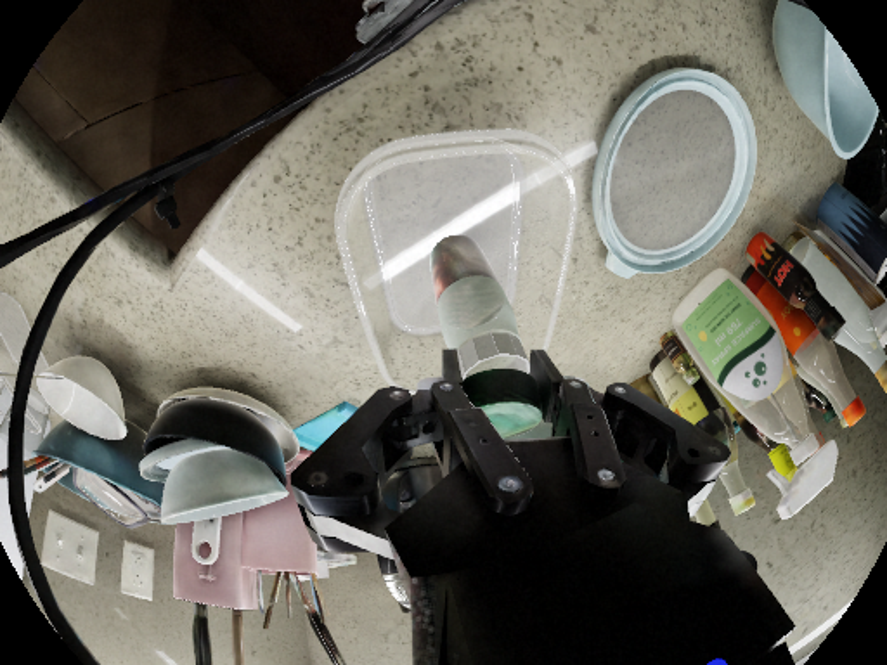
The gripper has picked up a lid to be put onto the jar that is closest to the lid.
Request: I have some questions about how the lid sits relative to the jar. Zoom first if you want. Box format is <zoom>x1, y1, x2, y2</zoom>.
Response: <zoom>400, 330, 580, 510</zoom>
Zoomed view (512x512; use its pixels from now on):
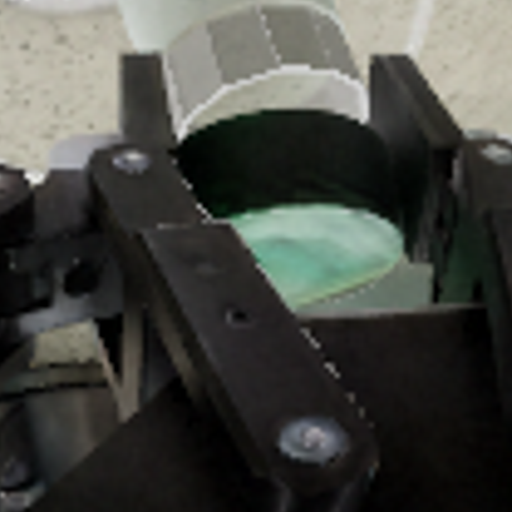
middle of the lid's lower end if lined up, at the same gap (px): (281, 162)
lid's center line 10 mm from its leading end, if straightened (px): (288, 224)
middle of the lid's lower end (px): (272, 174)
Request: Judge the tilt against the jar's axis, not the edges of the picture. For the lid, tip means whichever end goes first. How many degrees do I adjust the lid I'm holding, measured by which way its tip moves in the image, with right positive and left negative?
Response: -9°
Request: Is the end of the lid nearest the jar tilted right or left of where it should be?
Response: right
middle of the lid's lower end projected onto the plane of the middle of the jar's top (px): (263, 146)
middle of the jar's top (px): (272, 134)
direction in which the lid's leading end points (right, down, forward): [-0.01, -0.76, 0.65]
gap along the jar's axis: 6.0 mm
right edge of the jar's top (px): (369, 100)
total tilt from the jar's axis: 9 degrees
